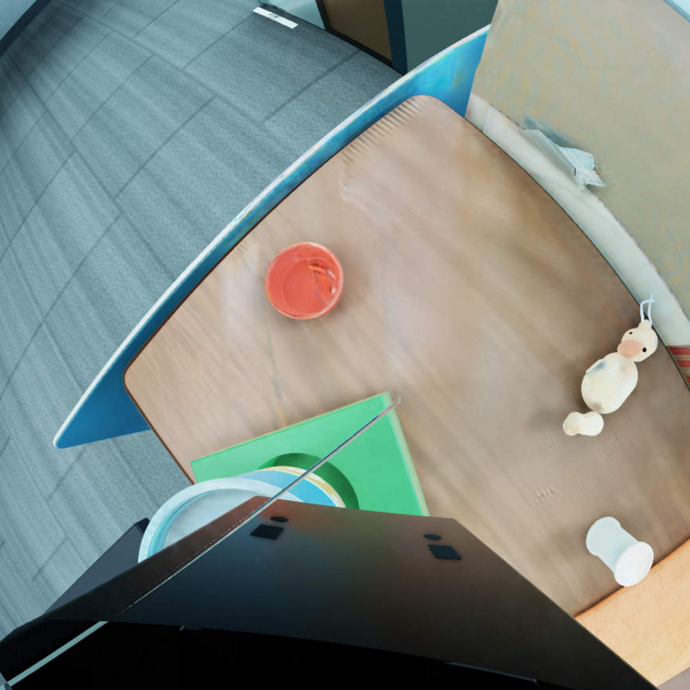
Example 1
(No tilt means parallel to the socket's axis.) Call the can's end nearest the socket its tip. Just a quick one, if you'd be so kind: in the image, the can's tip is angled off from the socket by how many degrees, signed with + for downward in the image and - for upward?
+10°

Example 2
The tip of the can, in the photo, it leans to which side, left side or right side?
left

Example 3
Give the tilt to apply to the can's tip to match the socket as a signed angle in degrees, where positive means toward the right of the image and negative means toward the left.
+8°

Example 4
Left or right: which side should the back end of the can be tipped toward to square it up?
Left

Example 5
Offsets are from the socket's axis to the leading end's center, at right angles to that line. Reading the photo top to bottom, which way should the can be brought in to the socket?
Toward the top

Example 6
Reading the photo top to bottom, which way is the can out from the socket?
Toward the bottom

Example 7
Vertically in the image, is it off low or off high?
Low
